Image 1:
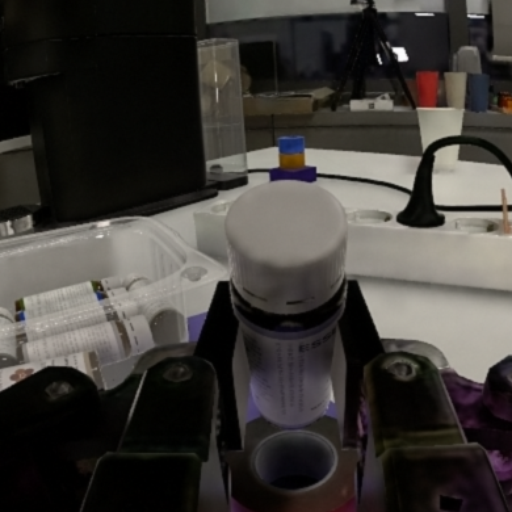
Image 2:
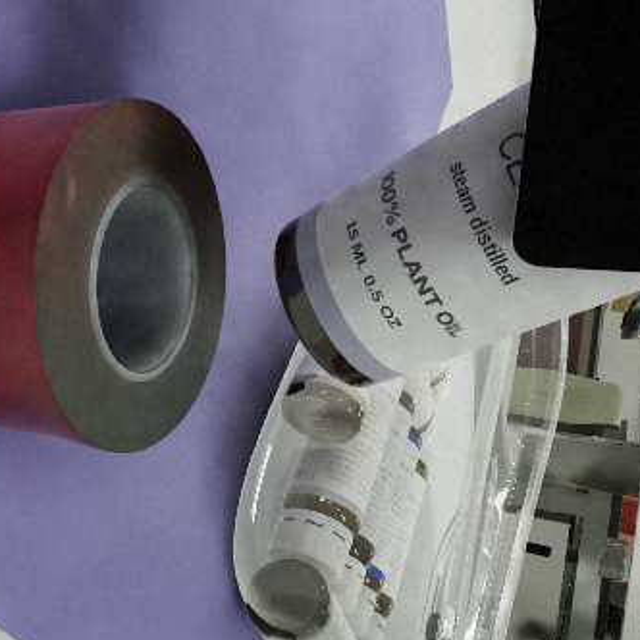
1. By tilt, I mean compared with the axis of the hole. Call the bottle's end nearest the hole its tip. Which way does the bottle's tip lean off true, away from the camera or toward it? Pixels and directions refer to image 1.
Away

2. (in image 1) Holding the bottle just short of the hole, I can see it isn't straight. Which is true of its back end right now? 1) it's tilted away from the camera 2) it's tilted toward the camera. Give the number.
2

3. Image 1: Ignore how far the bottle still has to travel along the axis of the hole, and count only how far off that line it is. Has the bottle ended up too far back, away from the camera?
Yes
